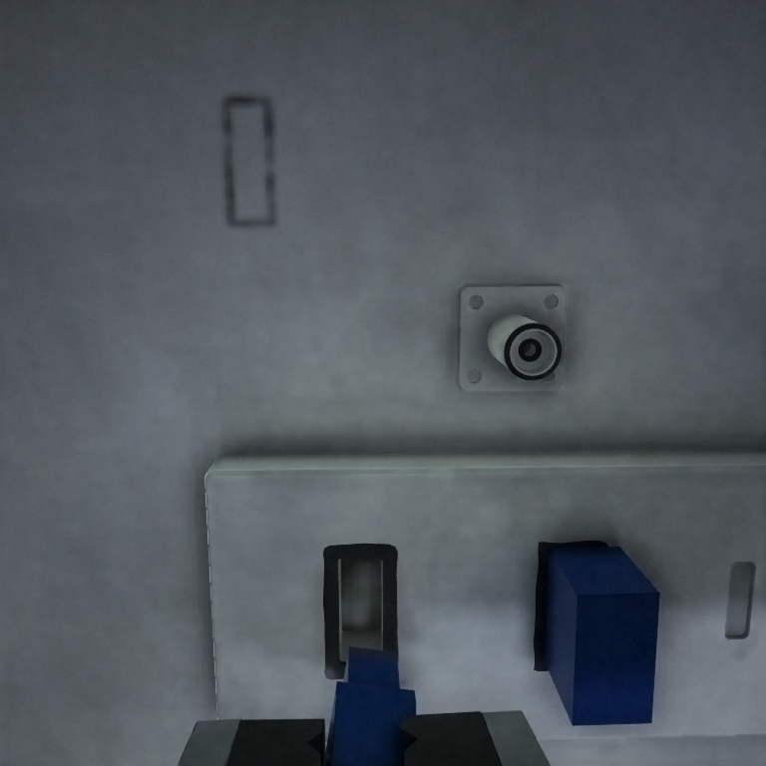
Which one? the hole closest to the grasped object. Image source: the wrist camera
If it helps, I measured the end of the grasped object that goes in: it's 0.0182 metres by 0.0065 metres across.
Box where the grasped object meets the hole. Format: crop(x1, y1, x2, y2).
crop(240, 386, 620, 766)
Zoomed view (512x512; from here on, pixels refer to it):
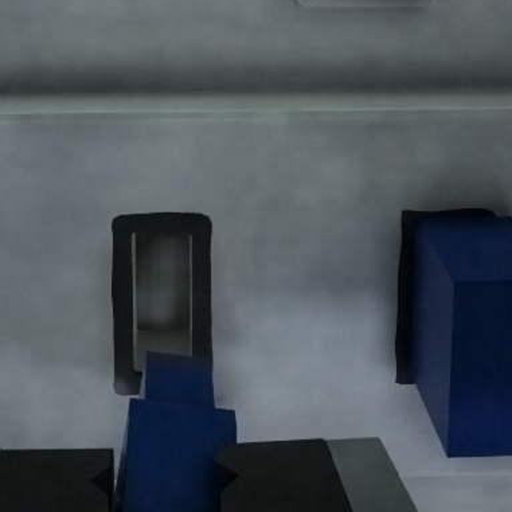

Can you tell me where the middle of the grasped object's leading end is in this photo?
(165, 435)

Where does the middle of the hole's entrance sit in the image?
(162, 304)

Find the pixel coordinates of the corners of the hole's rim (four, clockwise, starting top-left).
(130, 231), (192, 231), (192, 375), (133, 376)

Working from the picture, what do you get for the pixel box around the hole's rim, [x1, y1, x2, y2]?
[130, 231, 192, 376]

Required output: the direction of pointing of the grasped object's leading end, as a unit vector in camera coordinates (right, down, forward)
[-0.03, -0.21, 0.98]

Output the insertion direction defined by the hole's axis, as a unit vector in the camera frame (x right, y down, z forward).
[-0.02, -0.19, 0.98]

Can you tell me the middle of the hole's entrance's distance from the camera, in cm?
12.3 cm

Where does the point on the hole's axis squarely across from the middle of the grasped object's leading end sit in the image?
(160, 418)

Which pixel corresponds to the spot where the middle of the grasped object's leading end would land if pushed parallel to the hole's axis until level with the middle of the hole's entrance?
(166, 318)

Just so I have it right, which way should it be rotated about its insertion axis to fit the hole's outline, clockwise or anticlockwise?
Anticlockwise

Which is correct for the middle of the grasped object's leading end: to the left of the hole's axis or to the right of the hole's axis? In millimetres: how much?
right, 1 mm

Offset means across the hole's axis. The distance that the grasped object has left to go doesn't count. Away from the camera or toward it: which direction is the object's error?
Away from the camera.

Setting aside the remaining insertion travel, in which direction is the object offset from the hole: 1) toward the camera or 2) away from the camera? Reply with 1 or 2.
2

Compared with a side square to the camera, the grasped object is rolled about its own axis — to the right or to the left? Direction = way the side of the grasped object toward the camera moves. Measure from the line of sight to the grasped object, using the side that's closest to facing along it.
right

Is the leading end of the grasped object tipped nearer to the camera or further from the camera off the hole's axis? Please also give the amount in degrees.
nearer, 1°
